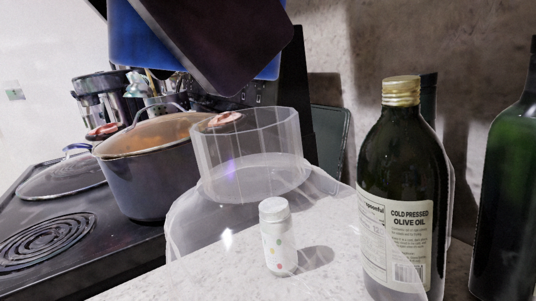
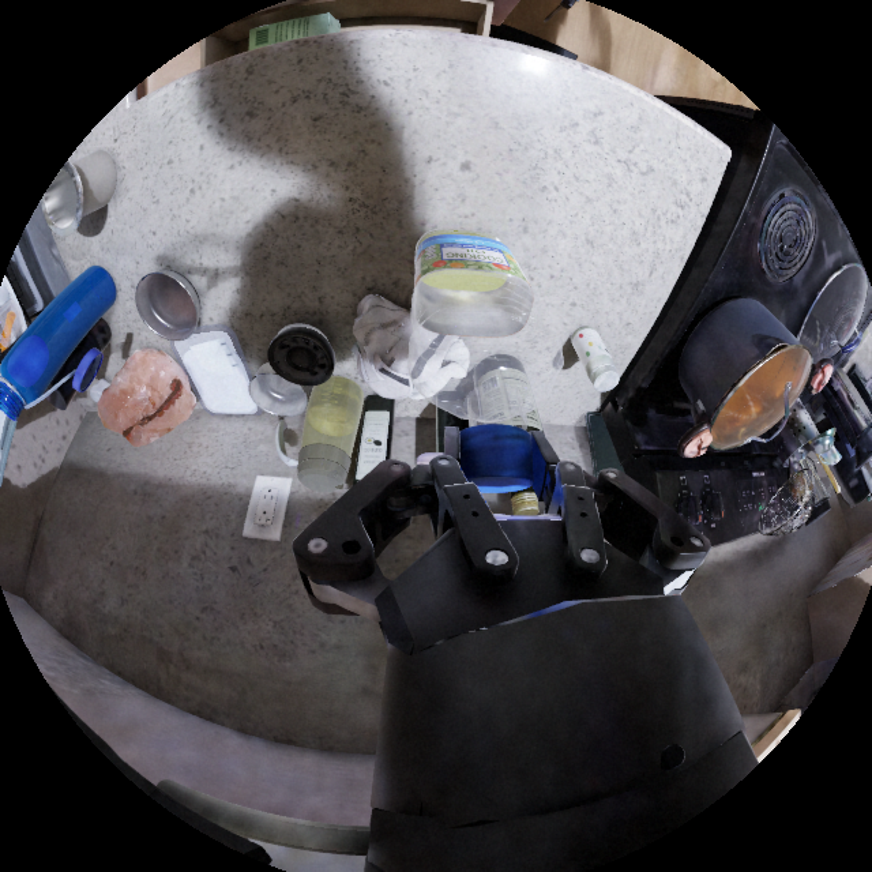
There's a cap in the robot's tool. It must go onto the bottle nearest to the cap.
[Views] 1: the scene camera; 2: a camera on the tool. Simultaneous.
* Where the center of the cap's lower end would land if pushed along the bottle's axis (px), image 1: (213, 134)
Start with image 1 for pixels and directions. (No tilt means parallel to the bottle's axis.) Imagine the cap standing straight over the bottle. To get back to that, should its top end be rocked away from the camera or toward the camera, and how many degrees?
Toward the camera, 3 degrees.
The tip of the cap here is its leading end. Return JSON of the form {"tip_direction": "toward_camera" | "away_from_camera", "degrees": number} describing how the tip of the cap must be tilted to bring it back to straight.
{"tip_direction": "away_from_camera", "degrees": 3}
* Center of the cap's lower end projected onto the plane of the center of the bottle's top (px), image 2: (488, 413)
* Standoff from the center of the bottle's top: 1.7 cm
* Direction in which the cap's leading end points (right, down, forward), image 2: [0.05, -0.93, 0.35]
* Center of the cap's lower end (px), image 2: (492, 438)
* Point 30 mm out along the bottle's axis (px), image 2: (505, 471)
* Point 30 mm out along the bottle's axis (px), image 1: (226, 22)
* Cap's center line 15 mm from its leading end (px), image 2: (492, 464)
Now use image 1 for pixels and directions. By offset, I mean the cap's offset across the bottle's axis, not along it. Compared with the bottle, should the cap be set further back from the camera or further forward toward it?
Further back
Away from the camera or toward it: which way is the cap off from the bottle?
toward
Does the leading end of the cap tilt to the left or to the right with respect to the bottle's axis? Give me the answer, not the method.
Left
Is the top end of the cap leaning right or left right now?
Right
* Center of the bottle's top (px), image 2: (499, 429)
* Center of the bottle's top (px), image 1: (243, 118)
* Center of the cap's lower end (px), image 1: (199, 73)
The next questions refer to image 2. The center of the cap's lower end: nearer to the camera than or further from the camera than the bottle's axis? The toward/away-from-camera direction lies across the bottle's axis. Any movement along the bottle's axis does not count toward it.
Nearer
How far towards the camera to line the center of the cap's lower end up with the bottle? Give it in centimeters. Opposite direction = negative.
-1.6
